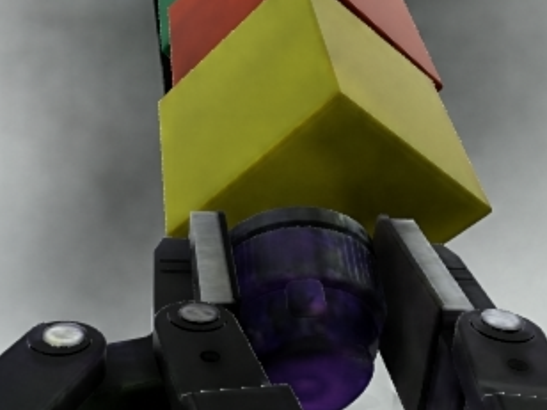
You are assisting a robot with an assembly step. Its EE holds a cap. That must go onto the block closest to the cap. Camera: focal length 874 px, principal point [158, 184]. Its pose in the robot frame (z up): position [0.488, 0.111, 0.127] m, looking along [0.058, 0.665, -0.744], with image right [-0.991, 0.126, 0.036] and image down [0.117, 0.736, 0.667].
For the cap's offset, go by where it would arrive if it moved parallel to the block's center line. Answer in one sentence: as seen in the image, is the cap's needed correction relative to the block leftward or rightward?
Its needed correction is rightward.
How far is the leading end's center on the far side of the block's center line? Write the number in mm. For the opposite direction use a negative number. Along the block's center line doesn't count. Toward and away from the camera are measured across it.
-7
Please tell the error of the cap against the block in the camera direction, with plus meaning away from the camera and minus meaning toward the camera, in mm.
-7 mm
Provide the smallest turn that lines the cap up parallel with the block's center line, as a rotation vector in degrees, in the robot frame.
[1, -3, 0]
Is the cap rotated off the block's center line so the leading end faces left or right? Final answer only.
right
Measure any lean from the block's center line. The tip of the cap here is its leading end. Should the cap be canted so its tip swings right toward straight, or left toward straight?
Left
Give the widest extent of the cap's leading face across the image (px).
165 px
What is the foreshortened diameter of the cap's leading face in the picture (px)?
107 px
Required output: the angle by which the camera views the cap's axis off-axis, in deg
49 degrees
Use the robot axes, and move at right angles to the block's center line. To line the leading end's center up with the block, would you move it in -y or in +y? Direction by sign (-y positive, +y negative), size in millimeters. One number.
-6
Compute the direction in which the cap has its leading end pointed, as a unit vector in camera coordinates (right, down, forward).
[0.01, -0.69, 0.73]
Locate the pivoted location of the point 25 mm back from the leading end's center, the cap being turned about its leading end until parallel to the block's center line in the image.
[314, 367]
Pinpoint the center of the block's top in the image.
[329, 225]
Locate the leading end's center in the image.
[292, 262]
